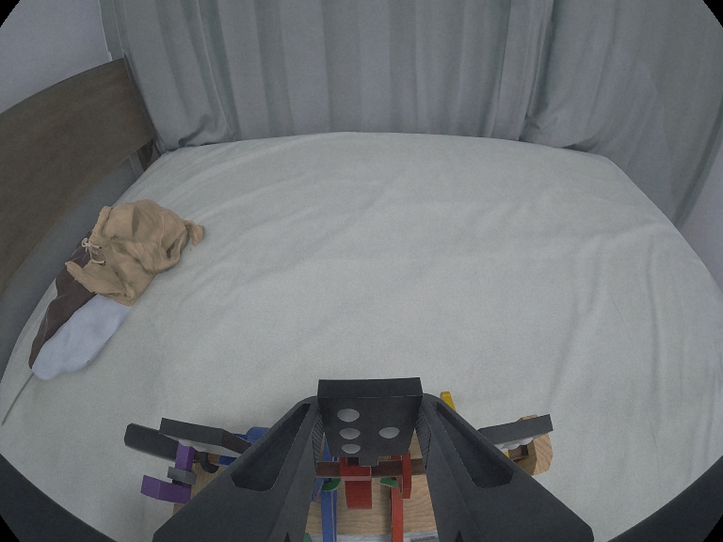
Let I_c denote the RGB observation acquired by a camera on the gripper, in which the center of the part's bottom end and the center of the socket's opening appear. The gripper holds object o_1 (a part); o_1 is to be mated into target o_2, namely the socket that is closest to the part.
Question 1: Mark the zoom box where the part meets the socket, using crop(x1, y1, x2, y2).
crop(320, 410, 420, 510)
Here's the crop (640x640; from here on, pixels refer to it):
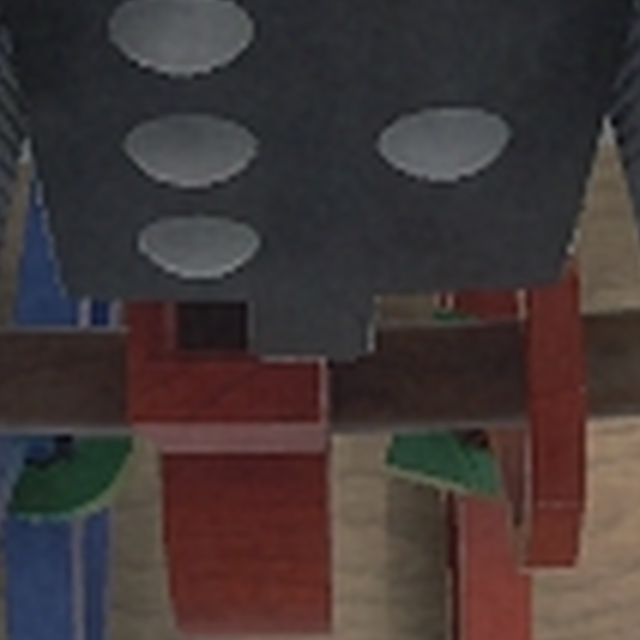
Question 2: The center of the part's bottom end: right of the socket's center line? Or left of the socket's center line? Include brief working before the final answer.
Bottom at [309, 339], socket at [224, 309]
Gap along the axis ≈ 10.9 mm
Pushed straight in, it lands at [312, 359]
Its miss has a component of 87.8 px right
Scale that way ≈ 13.85 px/mm
Offset = 87.8 / 13.85 = 6.3 mm
Answer: right
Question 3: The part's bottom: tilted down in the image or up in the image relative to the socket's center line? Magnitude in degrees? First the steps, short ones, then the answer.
Bottom at [309, 339]
30 mm back along its center line: [314, 139]
If it were straight, that would be at [298, 263]
The difference has a component of 127.0 px up in the image
At about 17.23 px/mm, that's 127.0 / 17.23 = 7.4 mm
Its top leans asin(7.4 / 30) = 14° that way, so its bottom points down in the image
Answer: down, 14 degrees
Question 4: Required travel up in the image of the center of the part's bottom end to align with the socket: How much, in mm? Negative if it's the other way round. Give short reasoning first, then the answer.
Bottom at [309, 339], socket at [224, 309]
Gap along the axis ≈ 10.9 mm
Pushed straight in, it lands at [312, 359]
Its miss has a component of 51.0 px down in the image
Scale that way ≈ 12.8 px/mm
Offset = 51.0 / 12.8 = 4.0 mm
Answer: 4.0
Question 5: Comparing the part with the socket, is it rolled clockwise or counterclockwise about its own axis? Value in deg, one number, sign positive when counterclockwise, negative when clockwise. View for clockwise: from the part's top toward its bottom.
1
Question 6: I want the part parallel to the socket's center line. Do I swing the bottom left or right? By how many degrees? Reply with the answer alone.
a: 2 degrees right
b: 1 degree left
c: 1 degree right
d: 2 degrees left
a
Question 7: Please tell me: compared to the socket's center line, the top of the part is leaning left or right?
right
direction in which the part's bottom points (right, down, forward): [0.01, 0.86, 0.51]
